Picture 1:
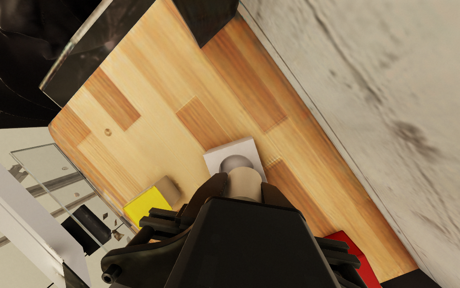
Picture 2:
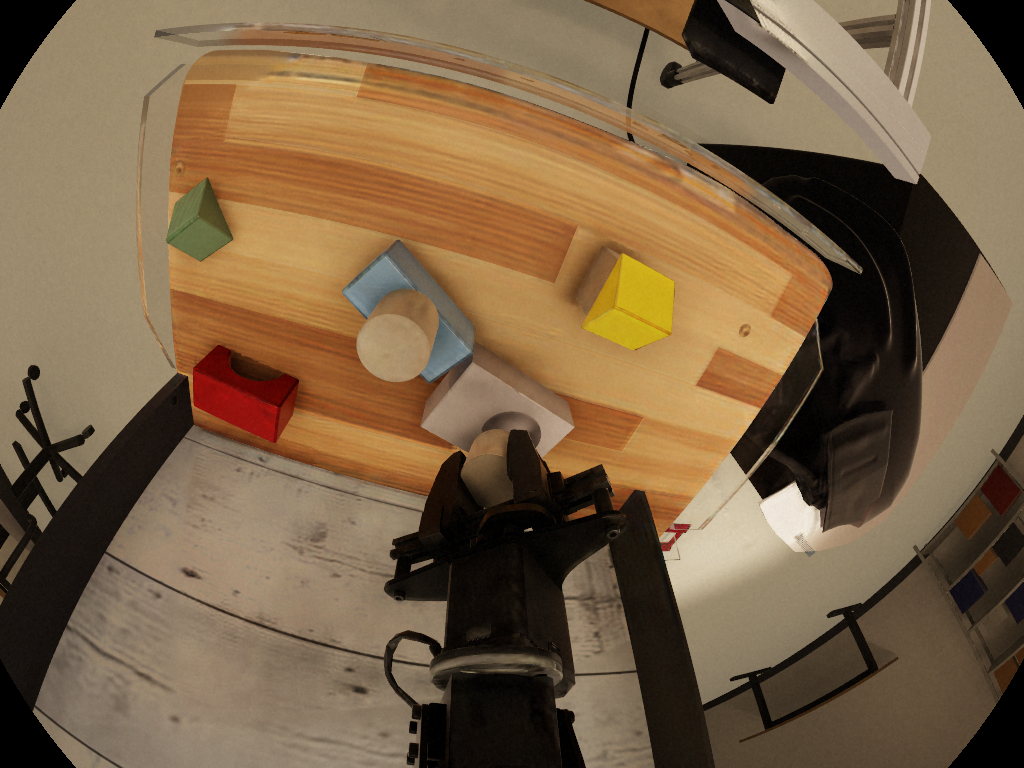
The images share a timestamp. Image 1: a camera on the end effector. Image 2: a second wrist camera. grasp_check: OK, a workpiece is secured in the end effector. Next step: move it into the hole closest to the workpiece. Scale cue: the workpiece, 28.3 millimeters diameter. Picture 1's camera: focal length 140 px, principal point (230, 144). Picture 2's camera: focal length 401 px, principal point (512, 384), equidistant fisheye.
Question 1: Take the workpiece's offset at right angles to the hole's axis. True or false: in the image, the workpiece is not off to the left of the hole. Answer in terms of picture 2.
False
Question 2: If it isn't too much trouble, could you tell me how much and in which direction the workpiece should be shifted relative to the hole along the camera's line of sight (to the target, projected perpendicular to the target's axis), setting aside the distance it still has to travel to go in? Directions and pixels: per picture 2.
1.7 mm toward the camera
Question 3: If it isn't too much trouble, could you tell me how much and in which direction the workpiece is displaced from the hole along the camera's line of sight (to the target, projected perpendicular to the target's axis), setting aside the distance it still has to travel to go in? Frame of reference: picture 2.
1.7 mm away from the camera
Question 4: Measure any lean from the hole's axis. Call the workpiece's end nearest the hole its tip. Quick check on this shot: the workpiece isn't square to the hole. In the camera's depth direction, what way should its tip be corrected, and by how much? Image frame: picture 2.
Toward the camera, 17°
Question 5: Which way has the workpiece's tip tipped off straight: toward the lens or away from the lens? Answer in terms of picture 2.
Away from the lens, by 17°.
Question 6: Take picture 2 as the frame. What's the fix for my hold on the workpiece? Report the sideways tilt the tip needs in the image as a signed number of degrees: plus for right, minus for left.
-6°
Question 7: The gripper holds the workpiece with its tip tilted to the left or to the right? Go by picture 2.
The tip is tilted to the right.
